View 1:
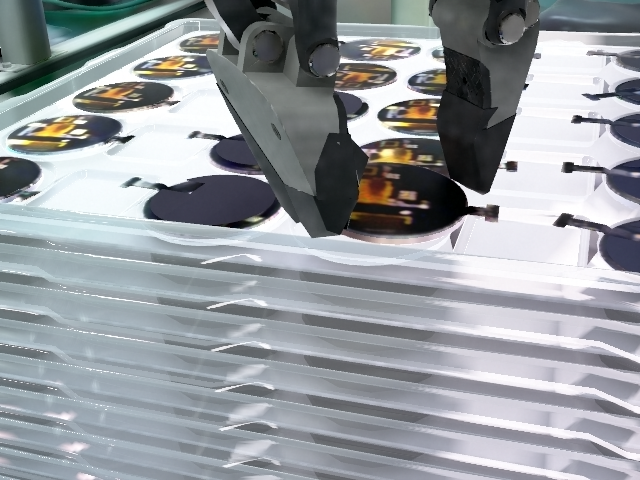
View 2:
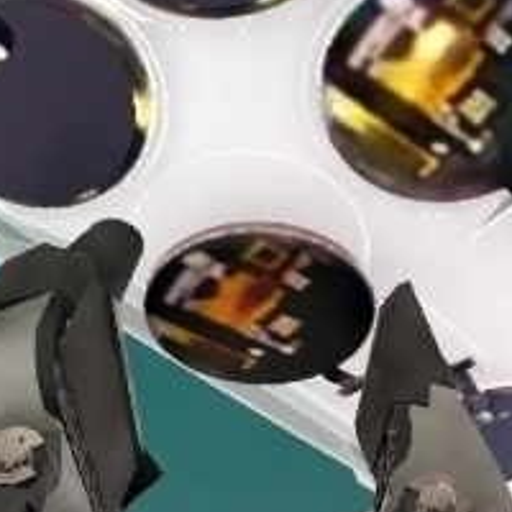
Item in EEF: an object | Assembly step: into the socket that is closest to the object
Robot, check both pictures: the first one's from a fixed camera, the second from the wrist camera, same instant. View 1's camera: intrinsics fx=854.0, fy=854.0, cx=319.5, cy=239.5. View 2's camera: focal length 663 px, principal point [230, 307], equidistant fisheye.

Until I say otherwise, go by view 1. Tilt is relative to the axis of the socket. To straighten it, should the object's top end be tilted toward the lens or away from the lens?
Away from the lens, 5 degrees.
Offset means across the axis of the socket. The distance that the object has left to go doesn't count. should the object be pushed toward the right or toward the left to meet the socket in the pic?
toward the left
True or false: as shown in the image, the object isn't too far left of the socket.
True
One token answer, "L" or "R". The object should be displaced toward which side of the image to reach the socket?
L
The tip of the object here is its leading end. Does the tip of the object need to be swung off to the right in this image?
Yes.
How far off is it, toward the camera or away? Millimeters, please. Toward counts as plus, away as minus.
+4.1 mm
